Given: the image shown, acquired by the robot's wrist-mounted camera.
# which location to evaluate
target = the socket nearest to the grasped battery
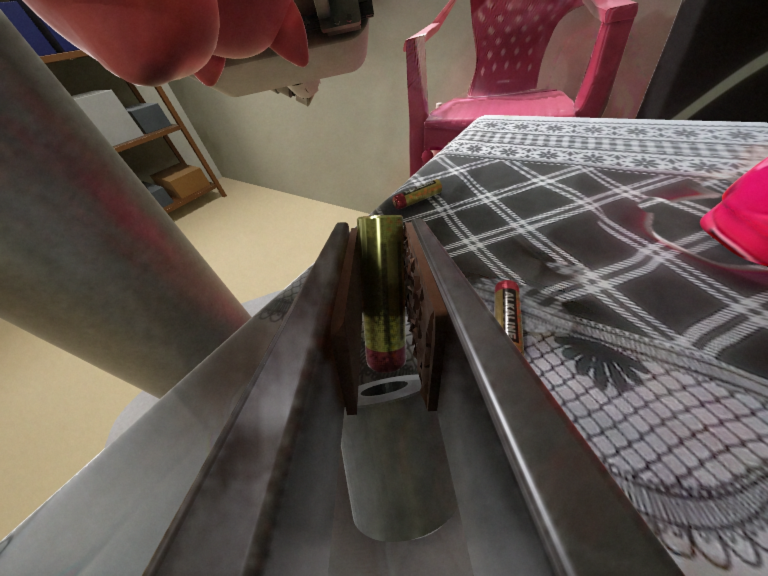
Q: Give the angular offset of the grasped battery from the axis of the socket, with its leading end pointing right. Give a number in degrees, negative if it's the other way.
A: -8
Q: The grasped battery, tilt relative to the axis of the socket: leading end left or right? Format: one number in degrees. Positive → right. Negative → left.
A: -8
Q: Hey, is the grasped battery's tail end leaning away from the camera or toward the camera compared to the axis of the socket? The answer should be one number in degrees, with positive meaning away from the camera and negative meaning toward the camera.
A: -24
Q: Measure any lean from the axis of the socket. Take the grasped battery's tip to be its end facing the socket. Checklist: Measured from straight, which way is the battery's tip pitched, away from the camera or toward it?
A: The tip is pitched 24° away from the camera.
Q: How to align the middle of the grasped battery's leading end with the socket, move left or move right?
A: Left
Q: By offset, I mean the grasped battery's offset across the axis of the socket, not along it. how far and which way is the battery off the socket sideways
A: 2.2 mm right
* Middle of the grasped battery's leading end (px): (386, 366)
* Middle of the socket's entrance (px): (384, 388)
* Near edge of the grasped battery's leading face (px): (387, 376)
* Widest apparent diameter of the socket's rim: 48 px
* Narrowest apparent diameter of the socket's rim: 10 px
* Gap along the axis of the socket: 6.7 mm
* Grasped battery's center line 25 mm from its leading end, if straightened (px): (372, 296)
